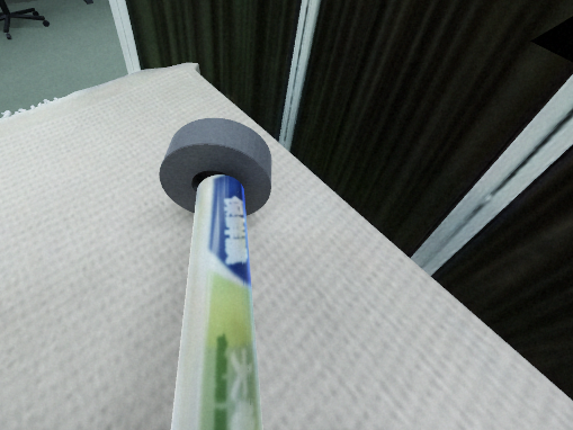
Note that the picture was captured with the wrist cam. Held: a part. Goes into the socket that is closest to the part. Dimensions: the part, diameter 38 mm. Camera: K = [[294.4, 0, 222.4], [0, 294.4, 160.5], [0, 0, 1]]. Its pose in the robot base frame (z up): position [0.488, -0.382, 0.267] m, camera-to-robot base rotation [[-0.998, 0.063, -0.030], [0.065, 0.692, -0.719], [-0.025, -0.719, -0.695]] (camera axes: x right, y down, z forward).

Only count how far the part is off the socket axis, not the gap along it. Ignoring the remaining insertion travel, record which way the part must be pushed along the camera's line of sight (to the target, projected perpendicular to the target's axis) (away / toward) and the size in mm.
Away, 6 mm
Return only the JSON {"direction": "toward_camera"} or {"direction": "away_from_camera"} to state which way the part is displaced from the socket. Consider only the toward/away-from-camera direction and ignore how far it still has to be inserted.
{"direction": "toward_camera"}
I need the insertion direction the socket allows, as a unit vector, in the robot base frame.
[-0.20, -0.98, 0.00]
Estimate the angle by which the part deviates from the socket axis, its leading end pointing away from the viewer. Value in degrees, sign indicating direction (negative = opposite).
9
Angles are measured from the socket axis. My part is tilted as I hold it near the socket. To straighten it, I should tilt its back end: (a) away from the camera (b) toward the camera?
a
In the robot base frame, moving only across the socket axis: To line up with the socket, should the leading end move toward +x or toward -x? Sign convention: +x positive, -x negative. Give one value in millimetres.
7
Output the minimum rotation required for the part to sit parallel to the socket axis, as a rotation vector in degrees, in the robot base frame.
[-7, 1, -8]
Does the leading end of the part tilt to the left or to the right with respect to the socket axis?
left
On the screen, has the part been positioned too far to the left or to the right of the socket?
It has been positioned too far to the right.
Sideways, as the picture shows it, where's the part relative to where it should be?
Too far right
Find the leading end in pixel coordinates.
(220, 191)
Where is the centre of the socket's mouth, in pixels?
(214, 186)
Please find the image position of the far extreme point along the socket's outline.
(211, 200)
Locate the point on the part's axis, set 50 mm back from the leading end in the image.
(219, 242)
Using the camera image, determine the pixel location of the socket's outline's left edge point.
(191, 182)
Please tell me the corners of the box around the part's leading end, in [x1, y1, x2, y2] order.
[197, 173, 243, 208]
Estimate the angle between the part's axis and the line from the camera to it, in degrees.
43°
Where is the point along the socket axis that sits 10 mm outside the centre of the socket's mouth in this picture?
(212, 195)
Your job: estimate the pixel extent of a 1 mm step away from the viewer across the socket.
0.8
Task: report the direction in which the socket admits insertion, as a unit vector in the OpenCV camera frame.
[0.14, -0.69, 0.71]
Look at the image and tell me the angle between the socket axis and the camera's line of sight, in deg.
50°
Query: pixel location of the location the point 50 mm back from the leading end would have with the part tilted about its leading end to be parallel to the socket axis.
(210, 247)
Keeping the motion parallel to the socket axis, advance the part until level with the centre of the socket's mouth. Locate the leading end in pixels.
(222, 183)
